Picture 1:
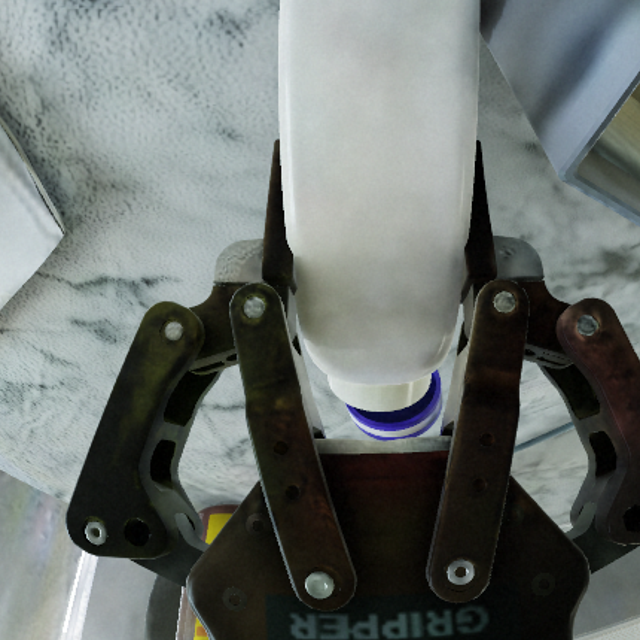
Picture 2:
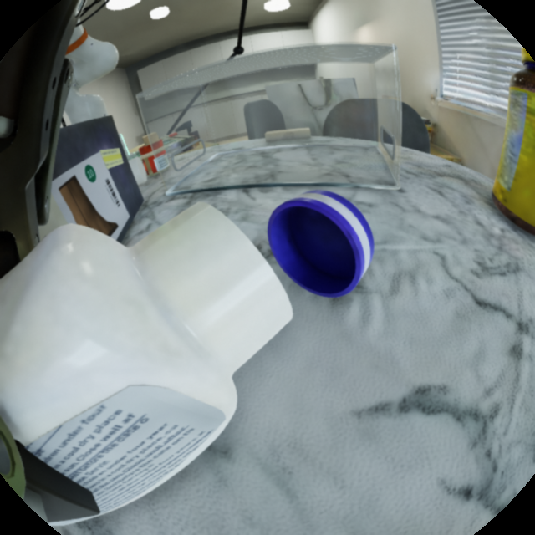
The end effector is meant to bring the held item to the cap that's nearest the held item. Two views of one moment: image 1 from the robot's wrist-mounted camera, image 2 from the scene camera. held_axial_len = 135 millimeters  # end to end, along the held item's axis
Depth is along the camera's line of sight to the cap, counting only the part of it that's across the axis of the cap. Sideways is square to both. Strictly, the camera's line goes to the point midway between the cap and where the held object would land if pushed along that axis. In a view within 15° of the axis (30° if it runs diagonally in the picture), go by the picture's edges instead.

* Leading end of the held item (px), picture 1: (379, 375)
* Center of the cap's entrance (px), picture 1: (390, 385)
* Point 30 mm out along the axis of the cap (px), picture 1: (378, 339)
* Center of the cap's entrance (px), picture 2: (310, 252)
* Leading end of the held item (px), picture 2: (239, 264)
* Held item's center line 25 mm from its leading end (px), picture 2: (157, 332)
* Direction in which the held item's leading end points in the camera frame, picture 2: [0.73, -0.62, 0.31]
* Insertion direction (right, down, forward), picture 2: [0.65, -0.54, 0.54]
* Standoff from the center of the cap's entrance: 31.0 mm
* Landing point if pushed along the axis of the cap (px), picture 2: (309, 212)
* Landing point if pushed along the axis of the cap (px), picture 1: (393, 420)

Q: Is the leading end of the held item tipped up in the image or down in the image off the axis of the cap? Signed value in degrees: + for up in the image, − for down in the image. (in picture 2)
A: 0.2

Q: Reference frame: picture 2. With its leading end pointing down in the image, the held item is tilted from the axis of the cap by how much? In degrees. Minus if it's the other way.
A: -0.2

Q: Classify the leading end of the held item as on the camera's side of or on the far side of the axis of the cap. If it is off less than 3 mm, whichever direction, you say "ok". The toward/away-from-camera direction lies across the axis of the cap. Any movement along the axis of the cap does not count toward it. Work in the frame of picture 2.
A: Camera's side

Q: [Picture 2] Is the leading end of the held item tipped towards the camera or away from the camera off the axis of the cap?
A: Towards

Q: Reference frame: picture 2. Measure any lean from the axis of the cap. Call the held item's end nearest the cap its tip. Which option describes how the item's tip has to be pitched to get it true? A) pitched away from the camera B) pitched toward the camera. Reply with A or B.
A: A

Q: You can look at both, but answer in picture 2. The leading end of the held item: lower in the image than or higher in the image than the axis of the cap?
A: Higher
